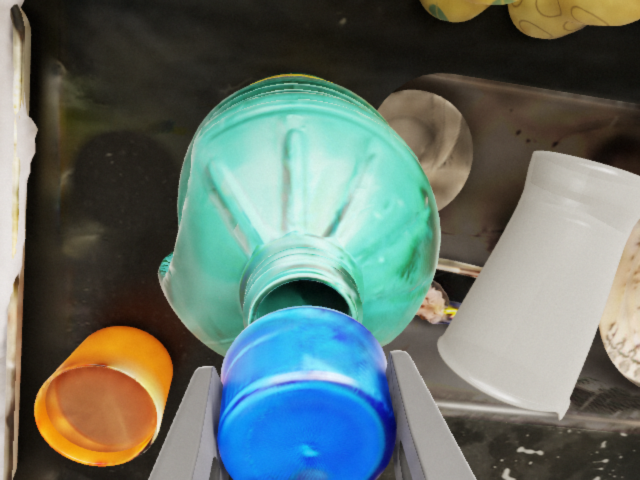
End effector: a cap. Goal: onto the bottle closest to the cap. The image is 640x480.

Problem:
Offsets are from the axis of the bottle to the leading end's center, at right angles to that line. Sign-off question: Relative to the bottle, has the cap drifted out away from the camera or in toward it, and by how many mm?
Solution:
Out away from the camera, 1.9 mm

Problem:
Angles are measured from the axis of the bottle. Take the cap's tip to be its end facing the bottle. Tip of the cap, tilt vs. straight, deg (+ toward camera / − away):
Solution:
6°

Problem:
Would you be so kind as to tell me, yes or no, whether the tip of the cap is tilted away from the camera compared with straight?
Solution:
No
